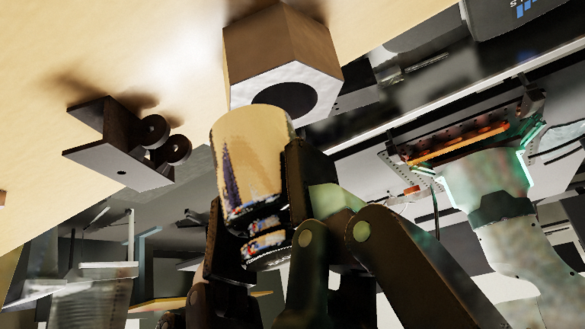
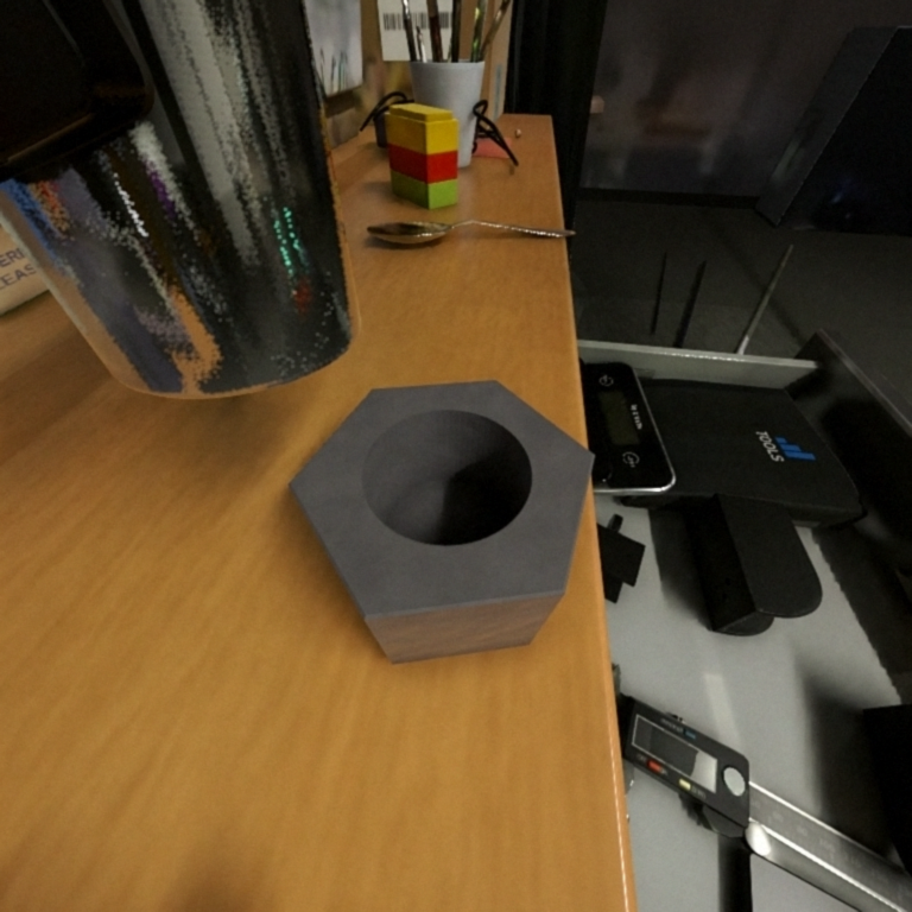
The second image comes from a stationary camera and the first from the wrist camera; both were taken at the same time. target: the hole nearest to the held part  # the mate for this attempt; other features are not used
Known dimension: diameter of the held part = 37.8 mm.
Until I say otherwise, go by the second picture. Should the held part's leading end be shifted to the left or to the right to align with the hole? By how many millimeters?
Right, 30 mm
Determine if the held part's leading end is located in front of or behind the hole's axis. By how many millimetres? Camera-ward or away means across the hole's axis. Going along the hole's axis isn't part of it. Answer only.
Behind, 15 mm
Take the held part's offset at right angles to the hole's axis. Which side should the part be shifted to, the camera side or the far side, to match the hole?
The camera side, 15 mm.
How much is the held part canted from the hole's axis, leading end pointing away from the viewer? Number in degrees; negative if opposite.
-7
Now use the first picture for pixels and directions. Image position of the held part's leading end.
(251, 130)
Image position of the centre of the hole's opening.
(284, 103)
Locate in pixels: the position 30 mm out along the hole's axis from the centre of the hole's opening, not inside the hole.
(294, 150)
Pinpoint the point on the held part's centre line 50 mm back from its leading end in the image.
(277, 234)
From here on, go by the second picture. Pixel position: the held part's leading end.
(249, 339)
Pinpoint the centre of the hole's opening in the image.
(447, 467)
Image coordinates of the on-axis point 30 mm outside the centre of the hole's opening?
(445, 354)
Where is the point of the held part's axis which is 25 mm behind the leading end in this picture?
(170, 144)
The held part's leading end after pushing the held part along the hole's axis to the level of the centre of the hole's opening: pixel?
(304, 453)
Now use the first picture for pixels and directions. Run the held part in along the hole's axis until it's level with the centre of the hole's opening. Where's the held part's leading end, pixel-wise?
(243, 77)
